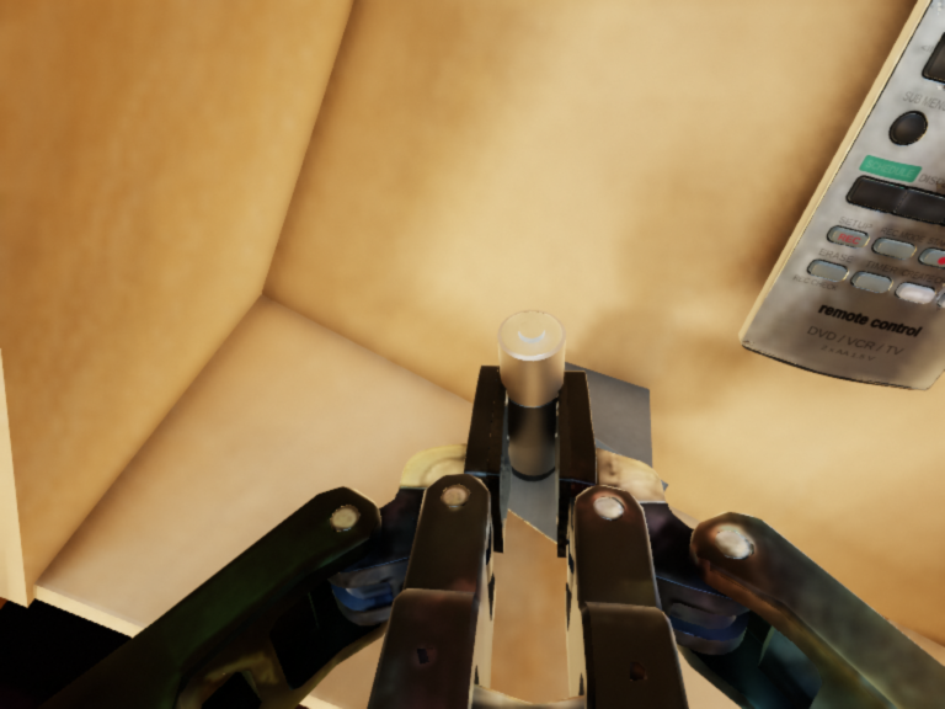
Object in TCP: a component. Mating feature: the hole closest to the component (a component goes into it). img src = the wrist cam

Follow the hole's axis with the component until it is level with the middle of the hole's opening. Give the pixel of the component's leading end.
(533, 454)
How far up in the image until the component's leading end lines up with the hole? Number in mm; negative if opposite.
+0.3
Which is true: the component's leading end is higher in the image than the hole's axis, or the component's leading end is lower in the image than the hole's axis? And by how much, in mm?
0.3 mm lower
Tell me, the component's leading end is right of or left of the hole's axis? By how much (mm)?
0.3 mm right
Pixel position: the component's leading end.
(532, 452)
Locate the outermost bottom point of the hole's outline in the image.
(532, 481)
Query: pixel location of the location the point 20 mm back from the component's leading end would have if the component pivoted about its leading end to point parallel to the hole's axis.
(531, 441)
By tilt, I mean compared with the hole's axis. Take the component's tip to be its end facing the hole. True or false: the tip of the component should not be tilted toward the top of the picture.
False
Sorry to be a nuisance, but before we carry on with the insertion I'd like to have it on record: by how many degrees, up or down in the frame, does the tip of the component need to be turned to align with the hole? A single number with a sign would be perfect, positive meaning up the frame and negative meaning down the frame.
+22.7°
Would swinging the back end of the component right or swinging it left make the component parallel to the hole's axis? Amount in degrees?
0.9° left
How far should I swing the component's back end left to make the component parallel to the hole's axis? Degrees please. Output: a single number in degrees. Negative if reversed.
+0.9
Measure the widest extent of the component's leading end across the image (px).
53
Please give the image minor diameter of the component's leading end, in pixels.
46
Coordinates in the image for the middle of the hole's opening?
(531, 453)
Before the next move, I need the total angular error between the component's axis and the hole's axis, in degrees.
22.7
